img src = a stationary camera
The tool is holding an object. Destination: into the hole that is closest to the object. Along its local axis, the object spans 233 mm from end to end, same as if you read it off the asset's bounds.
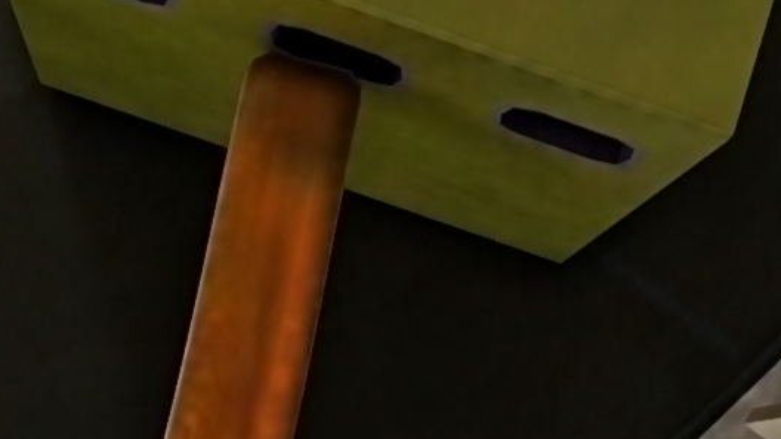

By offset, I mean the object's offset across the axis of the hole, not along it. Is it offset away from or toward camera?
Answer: Away
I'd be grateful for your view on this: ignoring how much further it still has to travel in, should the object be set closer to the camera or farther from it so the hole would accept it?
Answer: closer
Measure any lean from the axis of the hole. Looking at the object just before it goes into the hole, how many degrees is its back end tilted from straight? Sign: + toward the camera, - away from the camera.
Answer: +3°
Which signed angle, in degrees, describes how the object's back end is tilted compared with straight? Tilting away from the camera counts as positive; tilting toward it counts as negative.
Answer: -3°
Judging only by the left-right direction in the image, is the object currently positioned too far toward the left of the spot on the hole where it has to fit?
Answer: Yes
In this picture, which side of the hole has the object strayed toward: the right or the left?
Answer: It has strayed toward the left.
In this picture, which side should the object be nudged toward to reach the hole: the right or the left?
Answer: It should be nudged toward the right.
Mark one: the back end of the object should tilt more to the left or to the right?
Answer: left
